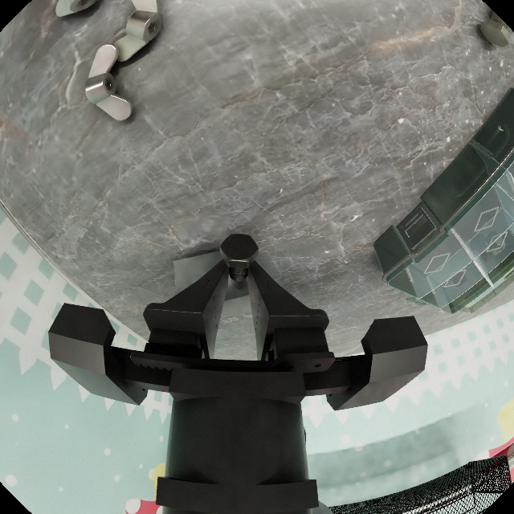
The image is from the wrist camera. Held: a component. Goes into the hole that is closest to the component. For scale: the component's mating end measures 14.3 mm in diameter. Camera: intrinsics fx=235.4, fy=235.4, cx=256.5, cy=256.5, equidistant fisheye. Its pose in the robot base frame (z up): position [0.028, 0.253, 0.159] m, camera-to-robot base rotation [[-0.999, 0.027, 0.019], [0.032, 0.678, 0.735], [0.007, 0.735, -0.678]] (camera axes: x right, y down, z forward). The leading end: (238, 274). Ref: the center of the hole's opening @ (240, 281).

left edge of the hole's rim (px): (230, 282)
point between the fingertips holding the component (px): (240, 262)
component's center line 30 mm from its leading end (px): (239, 249)
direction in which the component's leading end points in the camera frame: [-0.08, 0.58, 0.81]
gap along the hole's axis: 19 mm
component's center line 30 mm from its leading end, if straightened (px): (235, 245)
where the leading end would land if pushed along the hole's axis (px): (240, 288)

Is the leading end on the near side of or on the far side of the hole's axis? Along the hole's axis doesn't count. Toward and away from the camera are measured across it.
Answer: near side

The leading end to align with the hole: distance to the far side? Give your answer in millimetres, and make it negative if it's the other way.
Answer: 8

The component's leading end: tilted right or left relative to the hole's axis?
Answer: left

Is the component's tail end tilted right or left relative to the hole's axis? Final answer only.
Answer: right

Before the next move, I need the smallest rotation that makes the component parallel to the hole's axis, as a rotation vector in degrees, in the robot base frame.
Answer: [7, 0, 5]

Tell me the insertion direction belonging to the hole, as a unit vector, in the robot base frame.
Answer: [0.03, 1.00, 0.00]

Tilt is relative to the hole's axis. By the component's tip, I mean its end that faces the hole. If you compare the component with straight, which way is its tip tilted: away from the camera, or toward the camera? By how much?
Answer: Away from the camera, 8 degrees

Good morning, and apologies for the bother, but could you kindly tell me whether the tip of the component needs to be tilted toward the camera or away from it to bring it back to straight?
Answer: Toward
